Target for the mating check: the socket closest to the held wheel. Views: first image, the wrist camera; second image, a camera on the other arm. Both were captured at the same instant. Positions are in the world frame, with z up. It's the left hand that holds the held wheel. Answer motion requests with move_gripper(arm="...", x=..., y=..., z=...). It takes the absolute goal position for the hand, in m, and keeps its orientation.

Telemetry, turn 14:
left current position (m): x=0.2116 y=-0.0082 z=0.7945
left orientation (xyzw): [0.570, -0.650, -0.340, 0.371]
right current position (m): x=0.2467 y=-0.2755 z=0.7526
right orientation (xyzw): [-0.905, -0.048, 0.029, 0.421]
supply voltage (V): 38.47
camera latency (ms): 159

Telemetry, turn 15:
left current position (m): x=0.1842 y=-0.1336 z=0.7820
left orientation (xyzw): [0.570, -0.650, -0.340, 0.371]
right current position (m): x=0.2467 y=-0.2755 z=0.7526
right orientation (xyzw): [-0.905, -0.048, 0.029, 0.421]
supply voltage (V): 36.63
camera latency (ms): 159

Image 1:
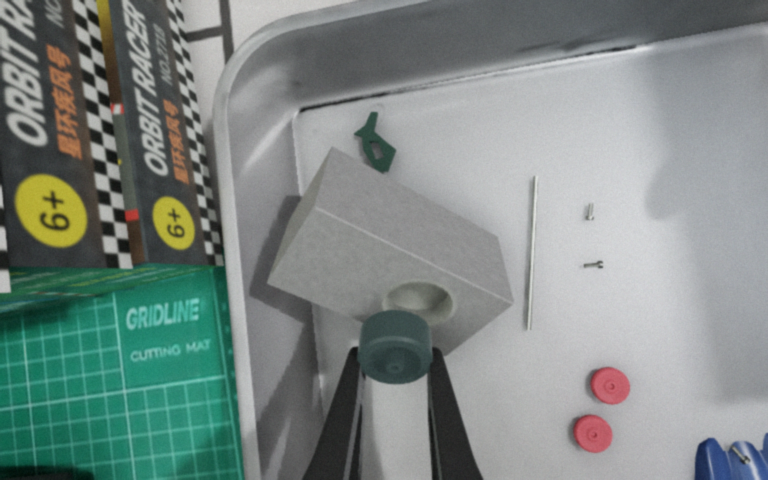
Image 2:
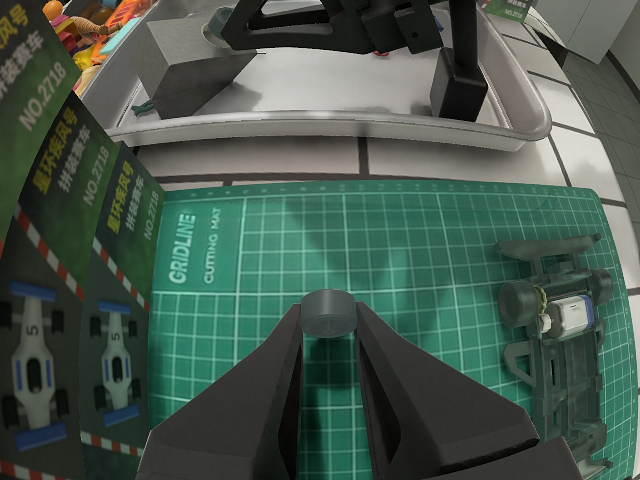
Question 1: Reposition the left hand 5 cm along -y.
move_gripper(arm="left", x=0.1842, y=-0.1836, z=0.7820)
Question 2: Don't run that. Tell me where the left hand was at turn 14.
x=0.2116 y=-0.0082 z=0.7945
